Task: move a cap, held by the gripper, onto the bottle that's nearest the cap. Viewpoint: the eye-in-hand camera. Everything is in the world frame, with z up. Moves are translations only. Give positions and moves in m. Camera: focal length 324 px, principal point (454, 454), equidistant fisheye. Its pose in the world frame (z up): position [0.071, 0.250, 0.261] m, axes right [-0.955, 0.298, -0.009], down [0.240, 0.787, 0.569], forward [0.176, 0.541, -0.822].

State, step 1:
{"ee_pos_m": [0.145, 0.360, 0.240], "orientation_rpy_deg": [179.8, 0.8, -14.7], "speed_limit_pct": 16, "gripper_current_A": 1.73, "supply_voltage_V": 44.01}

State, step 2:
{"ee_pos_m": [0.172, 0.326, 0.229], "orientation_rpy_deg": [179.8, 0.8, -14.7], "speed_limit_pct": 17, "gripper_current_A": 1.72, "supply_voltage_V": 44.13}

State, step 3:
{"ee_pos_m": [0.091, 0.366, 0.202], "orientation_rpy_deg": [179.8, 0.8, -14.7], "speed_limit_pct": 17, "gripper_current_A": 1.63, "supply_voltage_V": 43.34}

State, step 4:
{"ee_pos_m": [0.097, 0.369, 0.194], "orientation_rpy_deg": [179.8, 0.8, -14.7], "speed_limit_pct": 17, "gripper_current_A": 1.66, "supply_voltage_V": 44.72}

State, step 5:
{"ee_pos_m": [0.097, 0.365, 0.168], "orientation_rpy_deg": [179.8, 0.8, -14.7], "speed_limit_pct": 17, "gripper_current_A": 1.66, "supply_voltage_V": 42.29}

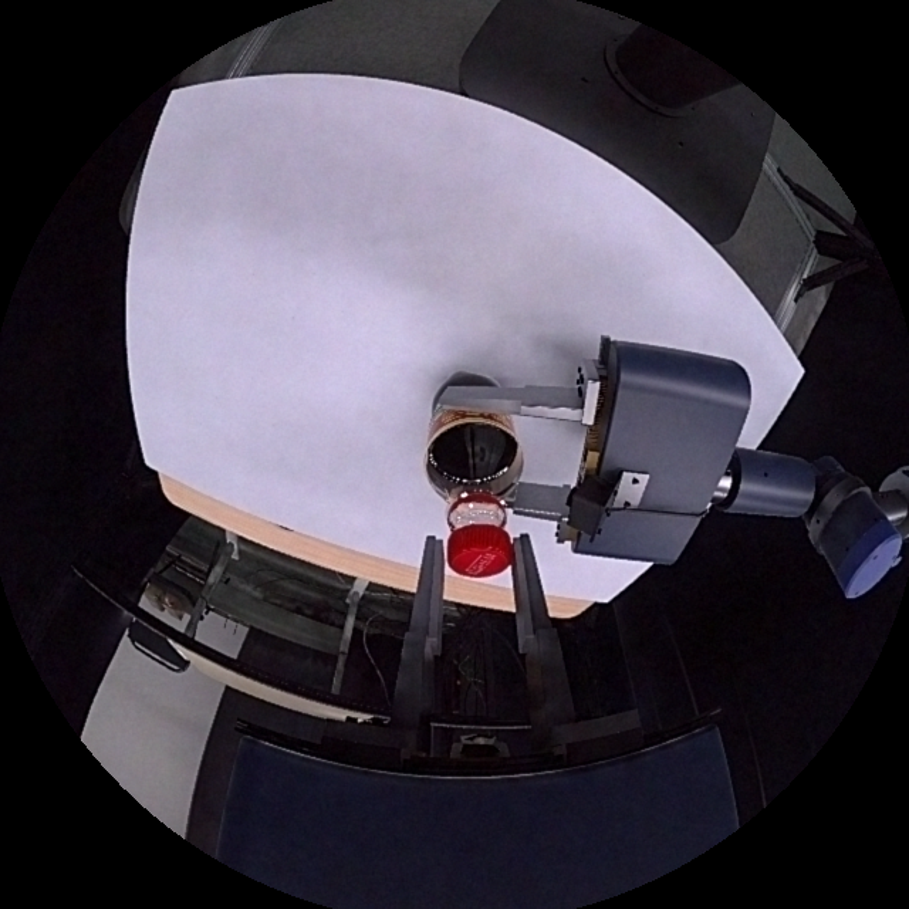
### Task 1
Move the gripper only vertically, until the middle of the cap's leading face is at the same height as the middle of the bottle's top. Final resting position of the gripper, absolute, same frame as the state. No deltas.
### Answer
[0.097, 0.365, 0.165]
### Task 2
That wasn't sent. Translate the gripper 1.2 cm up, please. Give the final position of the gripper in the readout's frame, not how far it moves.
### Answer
[0.097, 0.365, 0.180]
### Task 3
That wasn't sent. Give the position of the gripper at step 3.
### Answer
[0.091, 0.366, 0.202]
